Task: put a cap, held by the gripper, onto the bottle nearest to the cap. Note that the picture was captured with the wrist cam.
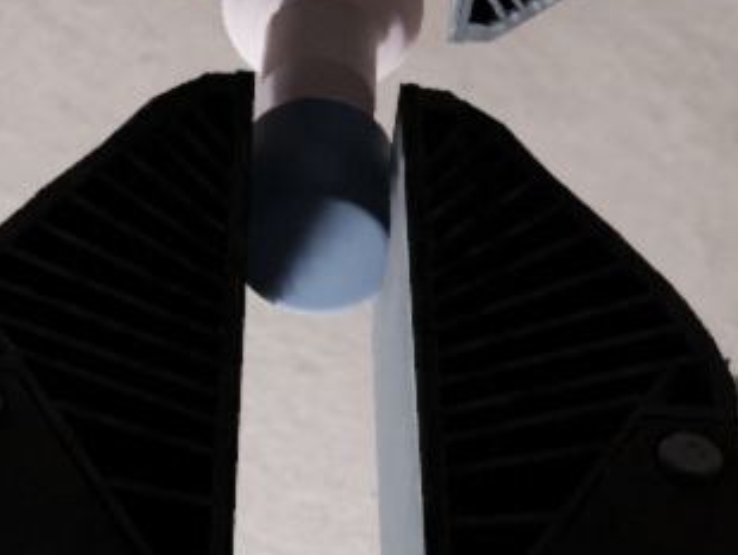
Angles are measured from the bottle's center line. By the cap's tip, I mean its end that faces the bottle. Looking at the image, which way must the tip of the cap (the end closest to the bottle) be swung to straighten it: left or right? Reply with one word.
right
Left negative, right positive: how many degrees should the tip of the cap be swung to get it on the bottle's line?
2°
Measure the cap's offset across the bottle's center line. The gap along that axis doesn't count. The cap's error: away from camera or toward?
Away from the camera.
